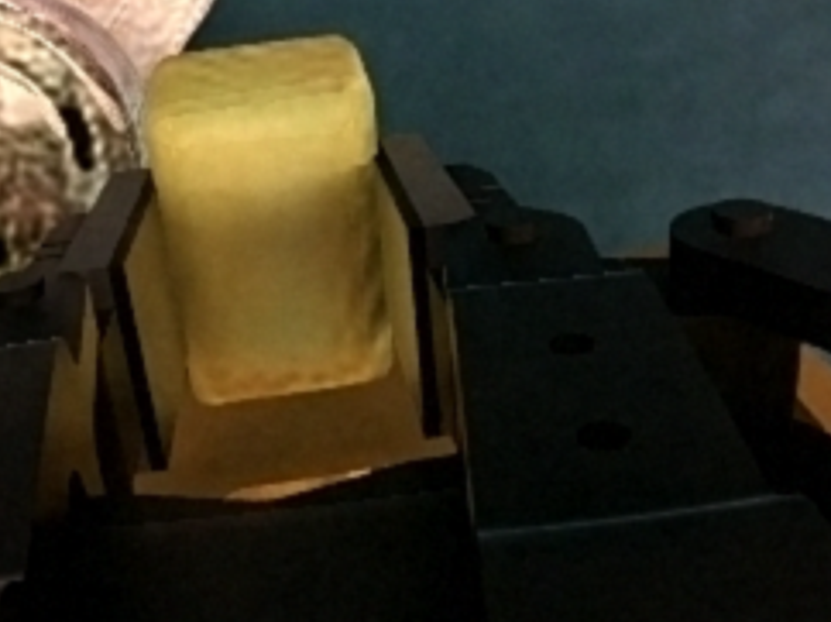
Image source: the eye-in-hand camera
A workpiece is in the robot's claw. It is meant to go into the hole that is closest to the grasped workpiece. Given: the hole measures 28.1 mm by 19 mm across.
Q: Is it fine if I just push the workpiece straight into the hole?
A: No. Swing the workpiece's tail end 10° away from the viewer, pivoting on its leading end. Shift the workpiece 11.8 mm toward the viewer. Then slide it straight in.
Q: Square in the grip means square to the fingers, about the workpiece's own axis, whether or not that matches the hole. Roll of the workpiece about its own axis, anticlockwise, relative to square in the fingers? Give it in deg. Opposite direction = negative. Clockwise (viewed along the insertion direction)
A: 1
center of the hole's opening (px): (320, 515)
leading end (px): (295, 368)
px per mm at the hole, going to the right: 7.8
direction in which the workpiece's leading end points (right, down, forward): [0.12, 0.91, 0.39]
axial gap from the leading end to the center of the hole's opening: 16.0 mm
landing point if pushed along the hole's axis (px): (310, 470)
